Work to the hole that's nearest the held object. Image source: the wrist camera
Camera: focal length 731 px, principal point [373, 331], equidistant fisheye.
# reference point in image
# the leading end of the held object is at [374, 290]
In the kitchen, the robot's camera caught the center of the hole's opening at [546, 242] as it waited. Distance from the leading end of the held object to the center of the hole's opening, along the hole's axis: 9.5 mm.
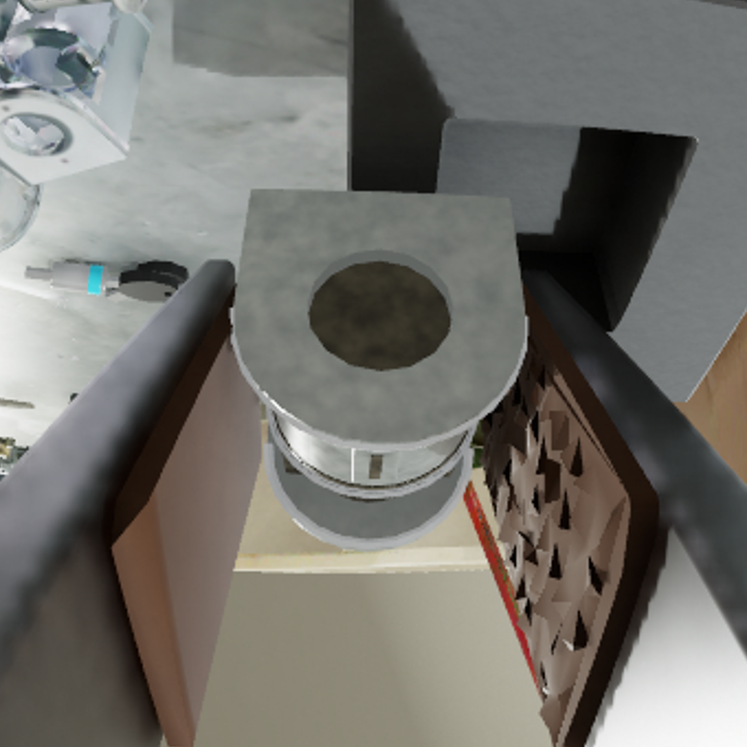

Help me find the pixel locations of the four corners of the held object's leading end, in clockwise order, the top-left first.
[251, 188], [509, 197], [463, 364], [275, 359]
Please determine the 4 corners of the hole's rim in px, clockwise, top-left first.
[444, 117], [700, 137], [616, 332], [418, 328]
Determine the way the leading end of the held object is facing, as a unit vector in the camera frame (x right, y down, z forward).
[0.01, -0.84, 0.54]
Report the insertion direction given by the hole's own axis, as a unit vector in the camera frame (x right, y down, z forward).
[0.00, -0.80, 0.61]
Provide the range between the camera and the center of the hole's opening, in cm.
10.3 cm
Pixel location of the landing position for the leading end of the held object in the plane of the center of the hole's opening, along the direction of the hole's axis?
[374, 237]
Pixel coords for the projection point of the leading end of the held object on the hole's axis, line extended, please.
[557, 294]
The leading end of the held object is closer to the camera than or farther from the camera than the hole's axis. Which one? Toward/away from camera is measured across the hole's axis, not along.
closer
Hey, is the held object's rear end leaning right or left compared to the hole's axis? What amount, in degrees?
1° left
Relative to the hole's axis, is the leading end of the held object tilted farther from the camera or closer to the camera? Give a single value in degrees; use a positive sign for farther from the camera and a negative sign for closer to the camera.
-5
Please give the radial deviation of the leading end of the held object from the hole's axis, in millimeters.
24.0
